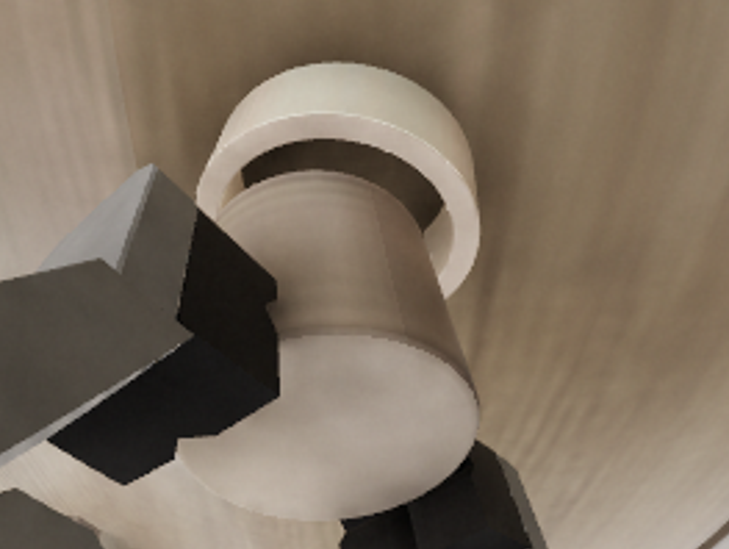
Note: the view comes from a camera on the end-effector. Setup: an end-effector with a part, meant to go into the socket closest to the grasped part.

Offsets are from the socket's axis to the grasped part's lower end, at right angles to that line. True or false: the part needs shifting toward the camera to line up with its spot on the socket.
False
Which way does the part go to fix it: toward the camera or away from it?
Away from the camera, 0.8 mm.
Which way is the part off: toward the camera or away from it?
Toward the camera, 0.8 mm.
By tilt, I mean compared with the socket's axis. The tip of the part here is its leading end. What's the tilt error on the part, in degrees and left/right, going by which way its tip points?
9° left
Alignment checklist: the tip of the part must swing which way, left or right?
right
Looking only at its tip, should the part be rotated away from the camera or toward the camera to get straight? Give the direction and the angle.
Toward the camera, 10°
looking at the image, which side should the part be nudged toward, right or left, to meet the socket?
right
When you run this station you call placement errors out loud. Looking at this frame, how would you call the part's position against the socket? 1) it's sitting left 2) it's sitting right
1
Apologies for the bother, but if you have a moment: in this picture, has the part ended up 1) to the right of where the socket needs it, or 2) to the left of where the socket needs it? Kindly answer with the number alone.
2
